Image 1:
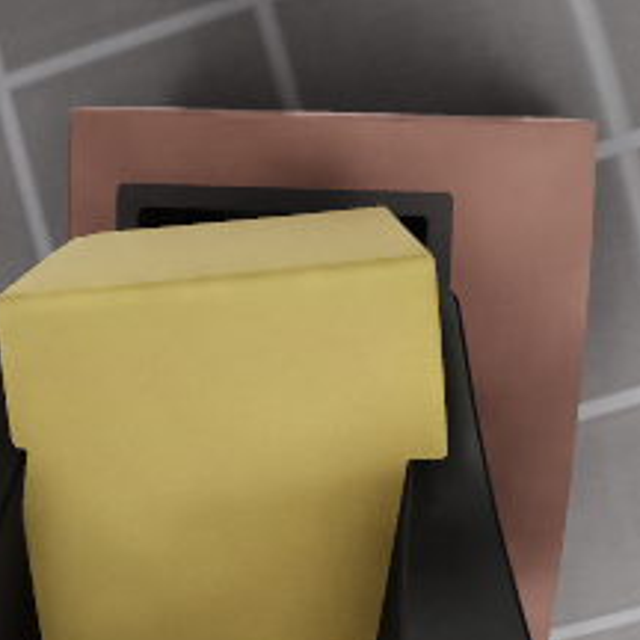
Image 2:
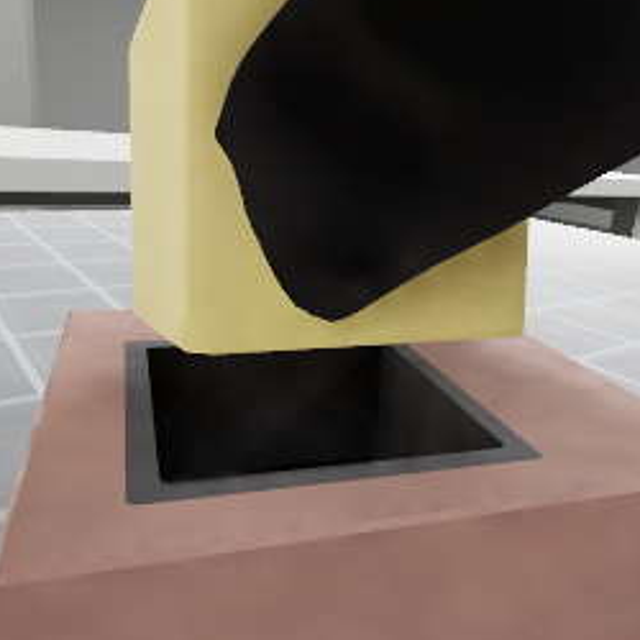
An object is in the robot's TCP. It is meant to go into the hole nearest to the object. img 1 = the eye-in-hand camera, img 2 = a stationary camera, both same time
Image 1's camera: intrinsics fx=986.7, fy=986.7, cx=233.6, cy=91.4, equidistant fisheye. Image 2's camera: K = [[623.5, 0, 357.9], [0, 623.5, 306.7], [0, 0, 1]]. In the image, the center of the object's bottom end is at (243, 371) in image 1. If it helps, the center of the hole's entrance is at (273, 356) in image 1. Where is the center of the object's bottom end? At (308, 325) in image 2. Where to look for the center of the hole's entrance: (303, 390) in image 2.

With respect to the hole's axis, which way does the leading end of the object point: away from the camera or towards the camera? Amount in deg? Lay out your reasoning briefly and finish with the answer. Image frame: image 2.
Leading end at (308, 325)
10 mm back along its center line: (308, 238)
If it were straight, that would be at (313, 240)
The difference has a component of 3.0 px away from the camera
At about 1.55 px/mm, that's 3.0 / 1.55 = 1.9 mm
Its rear end leans asin(1.9 / 10) = 11° that way, so its leading end points towards the camera
Answer: towards, 11°

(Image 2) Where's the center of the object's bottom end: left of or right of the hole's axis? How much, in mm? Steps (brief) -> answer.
Leading end at (308, 325), hole at (303, 390)
Gap along the axis ≈ 8.9 mm
Pushed straight in, it lands at (303, 396)
Its miss has a component of 1.0 px right
Scale that way ≈ 8.29 px/mm
Offset = 1.0 / 8.29 = 0.1 mm
Answer: right, 0.1 mm

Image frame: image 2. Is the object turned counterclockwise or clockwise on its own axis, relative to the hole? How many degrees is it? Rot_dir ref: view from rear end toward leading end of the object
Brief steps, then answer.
Across its leading end, its midline runs from (151, 332) to (435, 320)
Matched to the hole, that would run from (149, 329) to (443, 322)
So it's rolled about 6° counterclockwise
Answer: counterclockwise, 6°

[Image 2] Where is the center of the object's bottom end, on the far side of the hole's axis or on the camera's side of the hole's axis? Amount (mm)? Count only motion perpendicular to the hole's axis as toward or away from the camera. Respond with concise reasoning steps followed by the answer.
Image 2: leading end at (308, 325), hole at (303, 390)
Image 1: leading end at (243, 371), hole at (273, 356)
Let g be the gap along the axis, d the offset away from image 2's camera, and s the offset to the right in image 2
s ≈ 0.1 mm
In image 2 it looks 7.5 mm out along the axis: 0.91 g + 0.4 d = 7.5
In image 1 it looks -1.5 mm across the axis (right is positive): 0.93 d + 0.36 s = -1.5
Solving: g = 9.0 mm, d = -1.7 mm
Answer: camera's side, 1.7 mm

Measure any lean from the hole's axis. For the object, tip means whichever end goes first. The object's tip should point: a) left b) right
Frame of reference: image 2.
a
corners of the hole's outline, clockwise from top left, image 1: (137, 202), (429, 216), (412, 504), (134, 475)
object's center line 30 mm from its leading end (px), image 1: (230, 469)
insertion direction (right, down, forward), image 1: [0.24, 0.01, 0.97]
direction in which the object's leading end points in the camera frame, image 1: [0.05, 0.01, 1.00]
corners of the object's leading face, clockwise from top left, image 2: (132, 316), (373, 308), (526, 337), (181, 358)
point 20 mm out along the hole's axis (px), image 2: (312, 228)
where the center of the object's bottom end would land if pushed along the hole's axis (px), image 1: (261, 353)

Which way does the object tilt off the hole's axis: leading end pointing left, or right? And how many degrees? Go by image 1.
left, 12°
